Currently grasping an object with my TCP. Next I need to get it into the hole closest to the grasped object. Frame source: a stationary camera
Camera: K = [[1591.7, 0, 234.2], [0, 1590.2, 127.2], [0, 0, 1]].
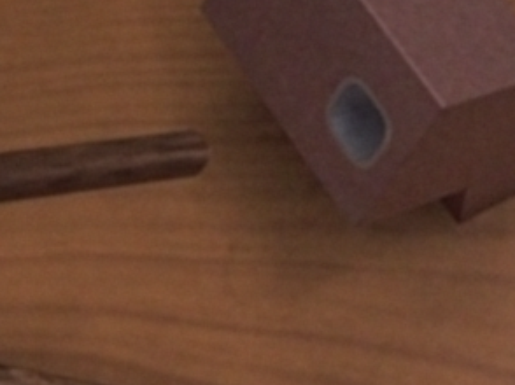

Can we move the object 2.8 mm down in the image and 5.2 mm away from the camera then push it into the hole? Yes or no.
No. Swing the object's back end 8° down in the image, pivoting on its leading end. Then make that move, and guide it straight in.
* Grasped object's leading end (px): [198, 152]
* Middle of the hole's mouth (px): [357, 122]
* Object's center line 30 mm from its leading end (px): [11, 176]
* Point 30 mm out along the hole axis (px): [211, 168]
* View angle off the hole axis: 49°
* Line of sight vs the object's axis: 57°
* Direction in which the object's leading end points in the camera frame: [0.82, -0.10, 0.57]
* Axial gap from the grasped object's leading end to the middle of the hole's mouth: 35.1 mm
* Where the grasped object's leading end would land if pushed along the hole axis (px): [373, 99]
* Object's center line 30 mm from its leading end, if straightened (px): [21, 206]
